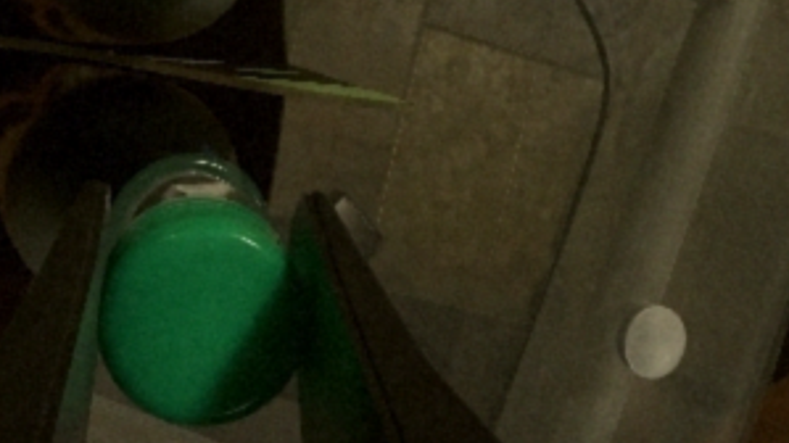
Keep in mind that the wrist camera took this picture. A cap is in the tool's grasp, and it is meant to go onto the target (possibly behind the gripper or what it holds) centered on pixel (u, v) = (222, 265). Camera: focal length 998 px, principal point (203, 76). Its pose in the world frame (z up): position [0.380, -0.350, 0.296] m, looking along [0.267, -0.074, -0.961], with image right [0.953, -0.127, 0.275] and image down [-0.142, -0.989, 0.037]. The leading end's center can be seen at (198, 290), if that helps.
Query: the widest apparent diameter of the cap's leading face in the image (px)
194 px
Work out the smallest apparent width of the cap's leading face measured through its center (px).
189 px
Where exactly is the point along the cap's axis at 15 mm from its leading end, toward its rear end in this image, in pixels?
(202, 323)
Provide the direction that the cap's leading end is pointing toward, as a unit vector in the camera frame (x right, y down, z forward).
[-0.04, -0.04, 1.00]
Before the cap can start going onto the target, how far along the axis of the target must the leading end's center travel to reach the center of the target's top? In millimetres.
3.9 mm
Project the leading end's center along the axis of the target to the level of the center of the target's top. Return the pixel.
(190, 283)
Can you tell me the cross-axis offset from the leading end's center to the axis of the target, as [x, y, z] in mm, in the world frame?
[4.9, 1.6, 0.0]
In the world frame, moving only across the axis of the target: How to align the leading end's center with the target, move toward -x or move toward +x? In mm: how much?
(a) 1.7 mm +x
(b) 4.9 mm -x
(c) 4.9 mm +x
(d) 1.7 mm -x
c
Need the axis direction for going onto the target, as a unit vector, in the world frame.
[0.00, 0.00, -1.00]
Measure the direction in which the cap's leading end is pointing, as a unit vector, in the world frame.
[0.23, -0.03, -0.97]
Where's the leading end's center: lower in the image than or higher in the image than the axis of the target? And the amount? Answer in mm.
Lower, 2.3 mm
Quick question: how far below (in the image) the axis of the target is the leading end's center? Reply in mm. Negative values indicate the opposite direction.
2.3
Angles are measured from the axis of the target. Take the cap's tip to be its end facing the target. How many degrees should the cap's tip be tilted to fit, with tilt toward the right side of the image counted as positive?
-13.7°
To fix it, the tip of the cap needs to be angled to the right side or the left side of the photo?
It needs to be angled to the left side.
